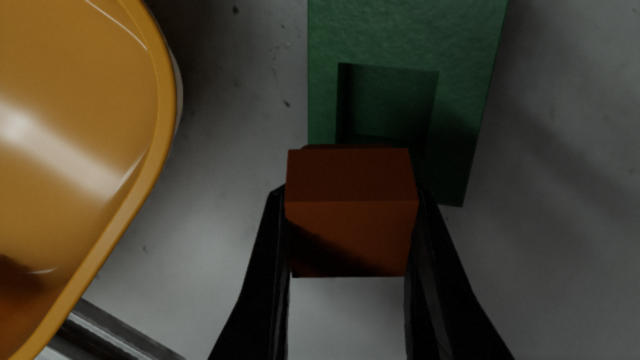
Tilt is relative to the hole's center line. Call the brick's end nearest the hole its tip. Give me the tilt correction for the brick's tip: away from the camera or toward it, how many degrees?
Away from the camera, 9°

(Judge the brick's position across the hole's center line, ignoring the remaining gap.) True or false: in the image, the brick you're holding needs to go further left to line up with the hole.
False

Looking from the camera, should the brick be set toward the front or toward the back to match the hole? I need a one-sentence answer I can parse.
It should be set toward the front.

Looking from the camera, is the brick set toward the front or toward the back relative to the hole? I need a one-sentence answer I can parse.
It is set toward the back.

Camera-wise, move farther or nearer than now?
Nearer

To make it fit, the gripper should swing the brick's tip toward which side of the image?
Right
